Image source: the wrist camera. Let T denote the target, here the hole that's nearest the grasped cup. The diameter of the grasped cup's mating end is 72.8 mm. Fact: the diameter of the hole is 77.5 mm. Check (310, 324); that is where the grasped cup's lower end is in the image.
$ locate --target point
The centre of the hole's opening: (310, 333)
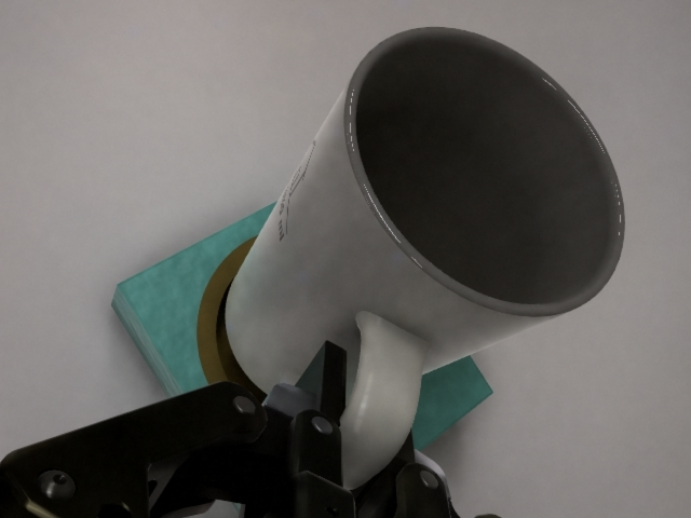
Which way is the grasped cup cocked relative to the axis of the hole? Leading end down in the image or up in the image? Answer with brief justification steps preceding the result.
Leading end at (310, 324)
50 mm back along its center line: (364, 275)
If it were straight, that would be at (356, 293)
The difference has a component of 19.2 px up in the image
At about 2.85 px/mm, that's 19.2 / 2.85 = 6.7 mm
Its rear end leans asin(6.7 / 50) = 8° that way, so its leading end points down in the image
=> Down

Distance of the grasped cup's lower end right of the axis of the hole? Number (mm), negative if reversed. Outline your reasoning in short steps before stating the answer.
Leading end at (310, 324), hole at (310, 333)
Gap along the axis ≈ 8.0 mm
Pushed straight in, it lands at (304, 328)
Its miss has a component of 6.9 px left
Scale that way ≈ 2.35 px/mm
Offset = 6.9 / 2.35 = 2.9 mm
=> -2.9

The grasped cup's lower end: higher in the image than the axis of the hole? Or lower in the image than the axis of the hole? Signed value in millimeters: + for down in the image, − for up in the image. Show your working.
Leading end at (310, 324), hole at (310, 333)
Gap along the axis ≈ 8.0 mm
Pushed straight in, it lands at (304, 328)
Its miss has a component of 5.2 px up in the image
Scale that way ≈ 2.42 px/mm
Offset = 5.2 / 2.42 = 2.1 mm
=> -2.1

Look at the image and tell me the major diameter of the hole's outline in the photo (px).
191

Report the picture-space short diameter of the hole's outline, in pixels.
177

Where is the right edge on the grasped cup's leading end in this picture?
(388, 332)

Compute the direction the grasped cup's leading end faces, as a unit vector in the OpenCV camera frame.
[-0.41, 0.40, 0.82]

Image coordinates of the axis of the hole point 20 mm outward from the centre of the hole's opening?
(327, 323)

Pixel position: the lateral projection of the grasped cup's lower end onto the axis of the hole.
(317, 330)
